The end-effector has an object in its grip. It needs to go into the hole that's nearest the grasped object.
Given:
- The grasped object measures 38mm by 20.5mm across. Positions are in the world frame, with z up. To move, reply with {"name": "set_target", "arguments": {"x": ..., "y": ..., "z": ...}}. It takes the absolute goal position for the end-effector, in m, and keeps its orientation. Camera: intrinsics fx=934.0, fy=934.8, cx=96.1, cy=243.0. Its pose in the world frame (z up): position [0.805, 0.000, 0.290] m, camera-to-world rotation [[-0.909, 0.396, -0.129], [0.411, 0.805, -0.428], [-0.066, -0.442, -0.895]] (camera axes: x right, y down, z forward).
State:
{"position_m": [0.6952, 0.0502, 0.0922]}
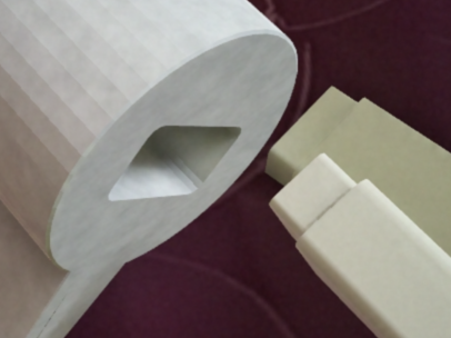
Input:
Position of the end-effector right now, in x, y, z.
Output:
[0.6952, 0.0502, 0.0922]

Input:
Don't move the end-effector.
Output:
{"name": "set_target", "arguments": {"x": 0.6952, "y": 0.0502, "z": 0.0922}}

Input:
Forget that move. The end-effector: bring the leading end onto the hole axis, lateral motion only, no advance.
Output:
{"name": "set_target", "arguments": {"x": 0.7098, "y": 0.0535, "z": 0.0863}}
